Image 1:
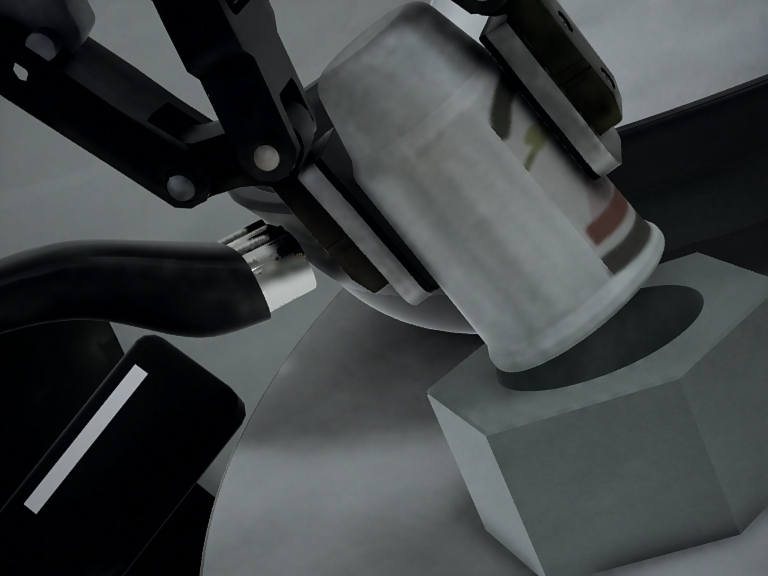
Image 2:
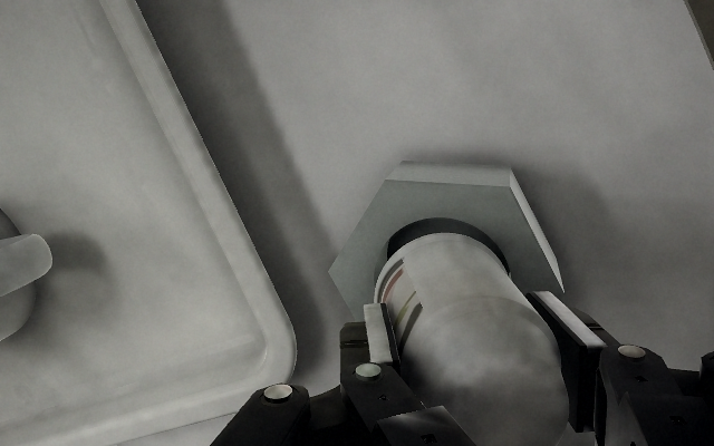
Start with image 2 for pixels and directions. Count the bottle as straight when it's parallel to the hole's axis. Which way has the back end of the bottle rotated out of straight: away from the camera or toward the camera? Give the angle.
Toward the camera, 6°
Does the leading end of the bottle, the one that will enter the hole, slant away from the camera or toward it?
away
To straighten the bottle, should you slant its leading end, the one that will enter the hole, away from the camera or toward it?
toward
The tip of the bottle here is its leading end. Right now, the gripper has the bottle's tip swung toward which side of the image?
Left
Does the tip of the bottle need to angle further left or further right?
Further right
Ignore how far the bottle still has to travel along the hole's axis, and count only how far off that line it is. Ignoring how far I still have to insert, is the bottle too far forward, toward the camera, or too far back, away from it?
It's too far back.
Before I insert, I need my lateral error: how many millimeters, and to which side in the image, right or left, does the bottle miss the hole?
1.4 mm, right
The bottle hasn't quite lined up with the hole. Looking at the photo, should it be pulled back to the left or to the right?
It should be pulled back to the left.
